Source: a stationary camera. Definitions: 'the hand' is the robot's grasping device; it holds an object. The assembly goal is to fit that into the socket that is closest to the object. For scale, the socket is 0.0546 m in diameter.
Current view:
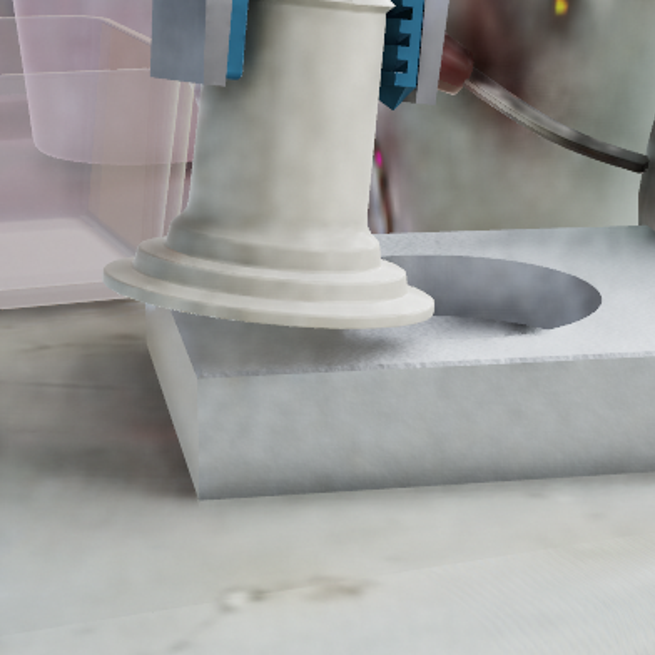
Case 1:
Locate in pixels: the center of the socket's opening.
(437, 294)
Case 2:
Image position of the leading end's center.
(269, 296)
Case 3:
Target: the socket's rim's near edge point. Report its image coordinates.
(443, 339)
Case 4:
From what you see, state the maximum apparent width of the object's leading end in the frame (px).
332 px
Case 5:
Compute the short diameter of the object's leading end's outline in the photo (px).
53 px
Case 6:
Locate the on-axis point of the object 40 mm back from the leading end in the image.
(295, 35)
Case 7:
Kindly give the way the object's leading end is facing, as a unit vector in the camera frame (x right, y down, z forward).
[-0.12, 0.98, 0.16]
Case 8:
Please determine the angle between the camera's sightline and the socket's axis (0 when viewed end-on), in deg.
75.2°
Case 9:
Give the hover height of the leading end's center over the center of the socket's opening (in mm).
6 mm
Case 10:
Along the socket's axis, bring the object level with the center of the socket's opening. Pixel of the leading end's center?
(269, 332)
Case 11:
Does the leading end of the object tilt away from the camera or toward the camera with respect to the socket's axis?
Toward
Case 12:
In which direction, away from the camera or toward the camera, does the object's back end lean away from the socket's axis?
Away
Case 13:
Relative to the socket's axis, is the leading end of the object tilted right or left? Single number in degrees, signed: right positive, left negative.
-5.8
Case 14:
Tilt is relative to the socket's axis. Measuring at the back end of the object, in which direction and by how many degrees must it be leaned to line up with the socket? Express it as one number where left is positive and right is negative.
+5.8°
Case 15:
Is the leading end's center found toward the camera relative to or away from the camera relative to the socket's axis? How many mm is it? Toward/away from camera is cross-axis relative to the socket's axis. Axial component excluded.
Toward, 24 mm
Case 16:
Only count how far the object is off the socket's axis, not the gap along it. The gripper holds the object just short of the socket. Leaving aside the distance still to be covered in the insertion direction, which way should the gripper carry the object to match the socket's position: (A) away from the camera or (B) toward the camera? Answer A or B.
A
